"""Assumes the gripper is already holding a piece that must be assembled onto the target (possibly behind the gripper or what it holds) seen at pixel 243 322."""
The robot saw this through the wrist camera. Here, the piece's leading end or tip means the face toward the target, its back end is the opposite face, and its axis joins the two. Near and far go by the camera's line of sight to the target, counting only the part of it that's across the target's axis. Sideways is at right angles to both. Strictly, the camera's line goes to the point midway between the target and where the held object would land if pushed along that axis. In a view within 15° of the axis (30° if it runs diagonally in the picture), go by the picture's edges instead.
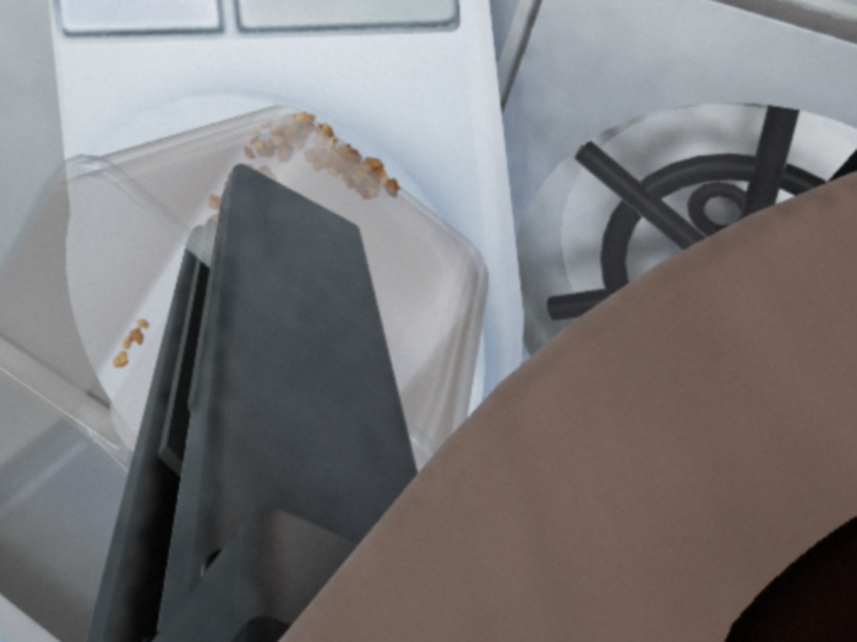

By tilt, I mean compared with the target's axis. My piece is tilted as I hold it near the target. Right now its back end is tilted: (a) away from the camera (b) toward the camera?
b
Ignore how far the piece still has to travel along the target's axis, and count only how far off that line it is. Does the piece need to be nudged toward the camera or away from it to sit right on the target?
Away from it
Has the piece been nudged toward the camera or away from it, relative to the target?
Toward it
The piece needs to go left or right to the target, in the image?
Left
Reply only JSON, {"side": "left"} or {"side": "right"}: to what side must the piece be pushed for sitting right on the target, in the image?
{"side": "left"}
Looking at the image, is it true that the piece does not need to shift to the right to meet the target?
Yes
